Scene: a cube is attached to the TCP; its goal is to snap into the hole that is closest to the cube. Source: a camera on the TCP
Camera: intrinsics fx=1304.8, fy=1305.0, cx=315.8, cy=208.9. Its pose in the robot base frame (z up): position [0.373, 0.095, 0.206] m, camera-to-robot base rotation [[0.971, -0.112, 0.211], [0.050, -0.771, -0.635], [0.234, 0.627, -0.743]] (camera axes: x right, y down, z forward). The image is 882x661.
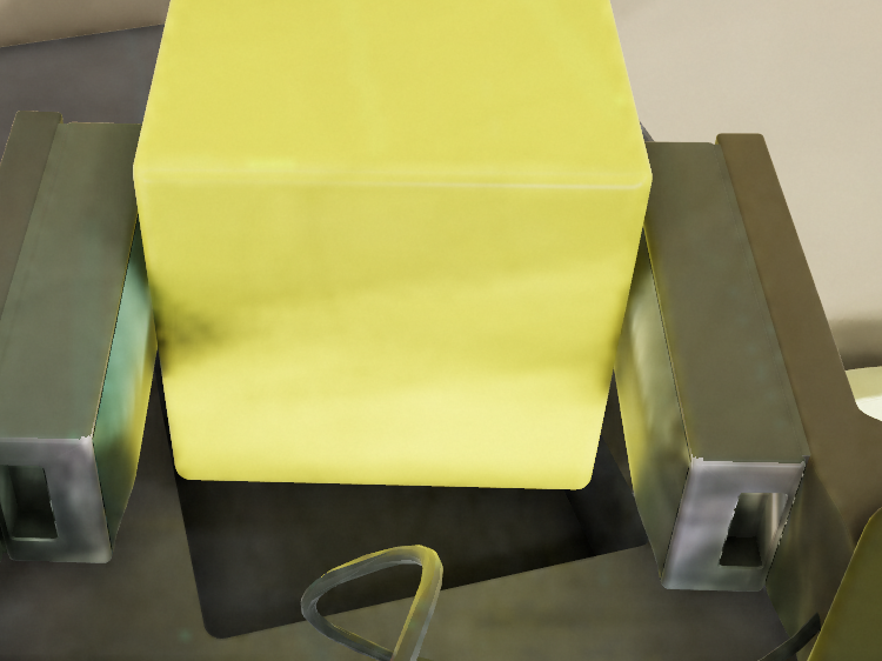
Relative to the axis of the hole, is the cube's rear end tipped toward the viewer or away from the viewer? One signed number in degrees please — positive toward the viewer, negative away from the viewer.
1

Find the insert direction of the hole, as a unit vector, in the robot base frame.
[0.07, -1.00, 0.00]

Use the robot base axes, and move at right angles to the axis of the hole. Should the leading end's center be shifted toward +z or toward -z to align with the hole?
+z

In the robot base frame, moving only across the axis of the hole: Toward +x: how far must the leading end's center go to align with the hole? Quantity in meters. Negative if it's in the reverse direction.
-0.0033

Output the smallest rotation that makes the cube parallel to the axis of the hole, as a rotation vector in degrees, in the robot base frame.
[-1, 0, 0]

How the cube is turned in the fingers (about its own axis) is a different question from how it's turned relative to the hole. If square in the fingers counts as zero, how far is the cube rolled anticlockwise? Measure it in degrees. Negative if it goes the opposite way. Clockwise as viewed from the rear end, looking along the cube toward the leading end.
0

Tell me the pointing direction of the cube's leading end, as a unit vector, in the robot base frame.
[0.07, -1.00, -0.02]

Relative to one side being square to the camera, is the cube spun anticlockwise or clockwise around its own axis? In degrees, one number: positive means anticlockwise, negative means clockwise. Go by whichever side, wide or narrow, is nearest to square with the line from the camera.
1

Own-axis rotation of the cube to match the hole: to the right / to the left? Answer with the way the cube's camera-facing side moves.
right

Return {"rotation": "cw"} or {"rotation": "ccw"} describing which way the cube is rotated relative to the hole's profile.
{"rotation": "cw"}

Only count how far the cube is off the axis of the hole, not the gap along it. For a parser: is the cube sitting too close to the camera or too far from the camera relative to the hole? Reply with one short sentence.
It is too far from the camera.

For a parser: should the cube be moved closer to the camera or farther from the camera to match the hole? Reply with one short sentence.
It should be moved closer to the camera.

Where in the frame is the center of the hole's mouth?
(376, 417)

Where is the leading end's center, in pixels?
(381, 340)

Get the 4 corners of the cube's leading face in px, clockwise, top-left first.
(214, 214), (550, 218), (590, 496), (175, 488)

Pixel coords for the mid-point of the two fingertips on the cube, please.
(386, 161)

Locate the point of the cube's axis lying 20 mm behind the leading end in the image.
(384, 228)

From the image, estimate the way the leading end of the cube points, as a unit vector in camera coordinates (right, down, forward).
[0.02, 0.75, 0.66]

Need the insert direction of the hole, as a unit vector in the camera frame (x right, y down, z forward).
[0.02, 0.76, 0.65]

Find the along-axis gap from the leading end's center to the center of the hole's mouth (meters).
0.0037

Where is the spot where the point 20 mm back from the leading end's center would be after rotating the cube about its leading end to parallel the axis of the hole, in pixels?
(384, 226)

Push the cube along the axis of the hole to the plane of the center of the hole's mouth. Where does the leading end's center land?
(381, 359)
